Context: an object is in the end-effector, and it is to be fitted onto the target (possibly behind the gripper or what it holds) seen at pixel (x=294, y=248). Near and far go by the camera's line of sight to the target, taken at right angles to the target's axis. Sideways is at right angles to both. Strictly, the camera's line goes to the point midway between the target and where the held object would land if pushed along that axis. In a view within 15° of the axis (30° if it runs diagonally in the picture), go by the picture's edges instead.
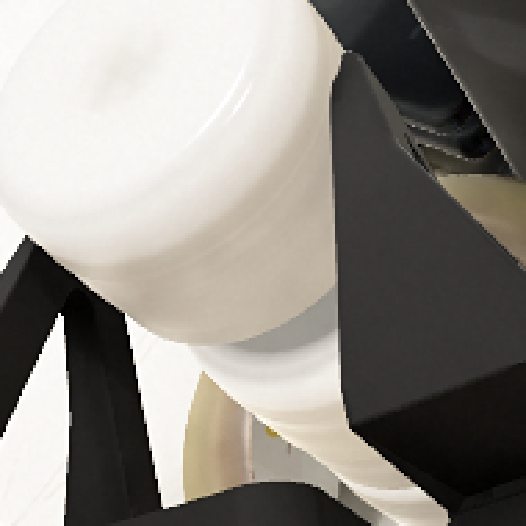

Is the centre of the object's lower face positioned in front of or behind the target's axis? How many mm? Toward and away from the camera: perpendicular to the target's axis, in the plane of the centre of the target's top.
0.2 mm in front
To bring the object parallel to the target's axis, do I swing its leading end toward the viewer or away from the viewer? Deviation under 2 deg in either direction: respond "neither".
toward
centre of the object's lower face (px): [242, 193]
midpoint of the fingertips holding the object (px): [211, 156]
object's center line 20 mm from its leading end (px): [175, 124]
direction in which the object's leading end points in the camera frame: [0.53, 0.56, 0.64]
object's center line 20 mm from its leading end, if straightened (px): [173, 120]
